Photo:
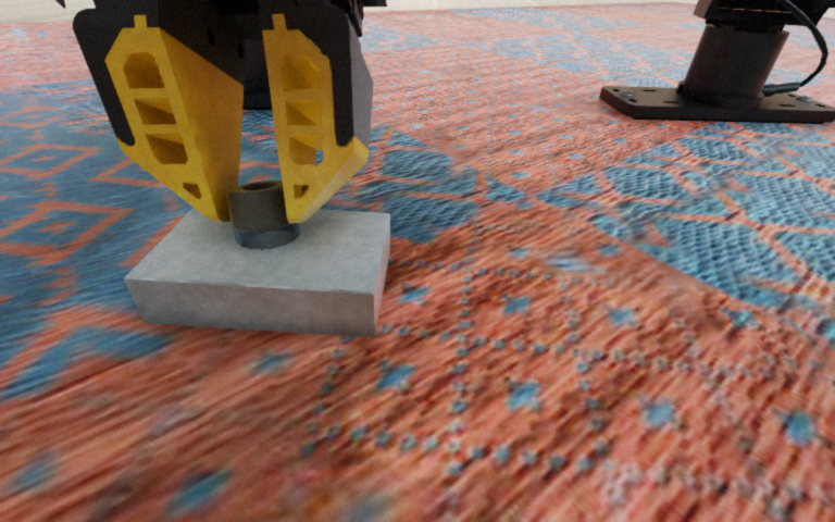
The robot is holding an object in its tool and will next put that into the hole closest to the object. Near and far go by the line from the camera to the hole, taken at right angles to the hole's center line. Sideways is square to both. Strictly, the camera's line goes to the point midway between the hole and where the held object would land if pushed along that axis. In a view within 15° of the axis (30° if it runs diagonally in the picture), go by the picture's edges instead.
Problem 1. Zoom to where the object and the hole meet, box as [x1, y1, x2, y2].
[200, 140, 340, 280]
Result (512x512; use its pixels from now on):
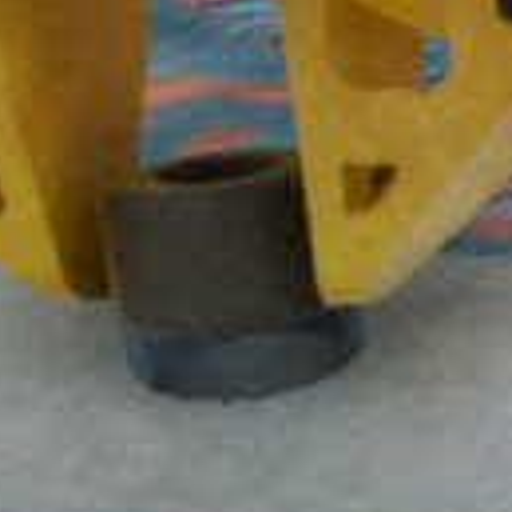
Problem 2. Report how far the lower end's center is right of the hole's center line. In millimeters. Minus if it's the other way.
0.3
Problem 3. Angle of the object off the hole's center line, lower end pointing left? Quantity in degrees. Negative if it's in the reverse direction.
-1.1
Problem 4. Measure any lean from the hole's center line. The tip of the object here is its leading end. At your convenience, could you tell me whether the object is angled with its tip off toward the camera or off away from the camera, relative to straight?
Toward
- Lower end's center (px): (246, 300)
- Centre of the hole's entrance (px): (249, 331)
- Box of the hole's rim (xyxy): [119, 270, 373, 401]
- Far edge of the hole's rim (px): (237, 272)
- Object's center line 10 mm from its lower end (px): (225, 207)
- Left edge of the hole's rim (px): (117, 352)
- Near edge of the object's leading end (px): (251, 332)
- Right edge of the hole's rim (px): (374, 312)
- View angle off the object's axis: 75.4°
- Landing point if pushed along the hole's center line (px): (252, 330)
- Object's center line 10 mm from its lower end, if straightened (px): (229, 215)
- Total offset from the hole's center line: 0.3 mm
